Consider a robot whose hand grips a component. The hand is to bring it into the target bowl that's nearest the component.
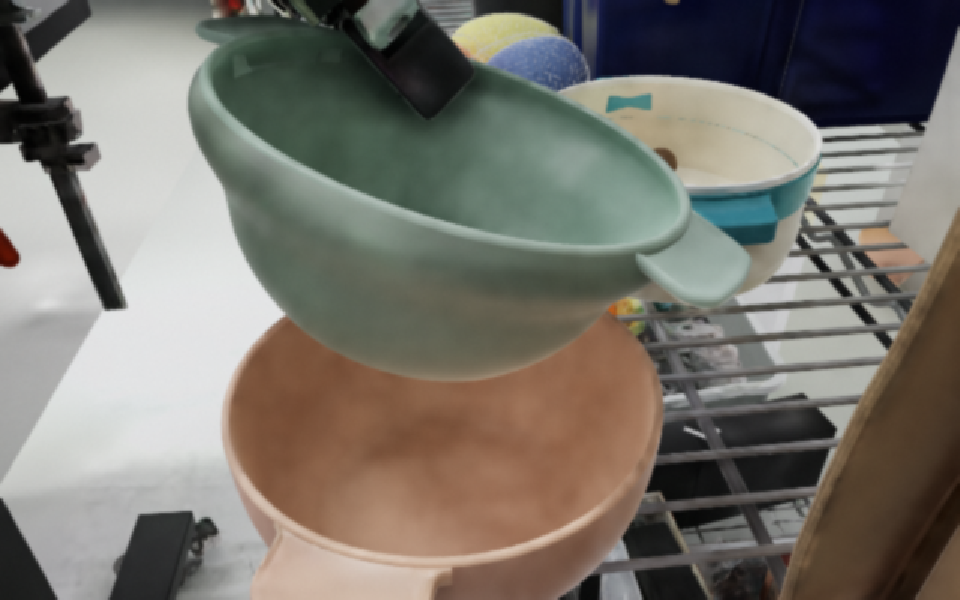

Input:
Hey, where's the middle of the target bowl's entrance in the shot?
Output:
(445, 381)
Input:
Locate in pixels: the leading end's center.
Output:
(409, 292)
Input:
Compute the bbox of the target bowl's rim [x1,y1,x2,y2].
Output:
[231, 268, 654, 557]
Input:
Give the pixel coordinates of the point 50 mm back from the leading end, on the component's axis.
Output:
(458, 124)
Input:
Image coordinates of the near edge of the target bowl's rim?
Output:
(460, 557)
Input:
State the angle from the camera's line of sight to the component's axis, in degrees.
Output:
59°
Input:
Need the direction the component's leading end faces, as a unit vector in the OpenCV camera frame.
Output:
[-0.29, 0.82, 0.50]
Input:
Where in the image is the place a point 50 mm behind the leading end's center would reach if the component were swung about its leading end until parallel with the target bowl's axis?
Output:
(396, 120)
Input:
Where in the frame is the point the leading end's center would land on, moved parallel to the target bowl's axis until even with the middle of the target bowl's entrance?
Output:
(413, 349)
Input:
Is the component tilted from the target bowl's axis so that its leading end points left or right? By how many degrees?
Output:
left, 17°
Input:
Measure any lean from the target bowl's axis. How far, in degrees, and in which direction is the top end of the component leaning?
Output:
17° to the right
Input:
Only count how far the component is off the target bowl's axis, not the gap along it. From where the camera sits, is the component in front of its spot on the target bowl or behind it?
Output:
behind
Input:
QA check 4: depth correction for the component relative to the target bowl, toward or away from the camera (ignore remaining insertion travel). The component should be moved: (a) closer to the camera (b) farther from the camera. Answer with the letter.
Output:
a
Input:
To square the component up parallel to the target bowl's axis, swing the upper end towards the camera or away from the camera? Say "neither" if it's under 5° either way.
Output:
neither
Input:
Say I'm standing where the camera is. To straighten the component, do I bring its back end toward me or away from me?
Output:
Toward
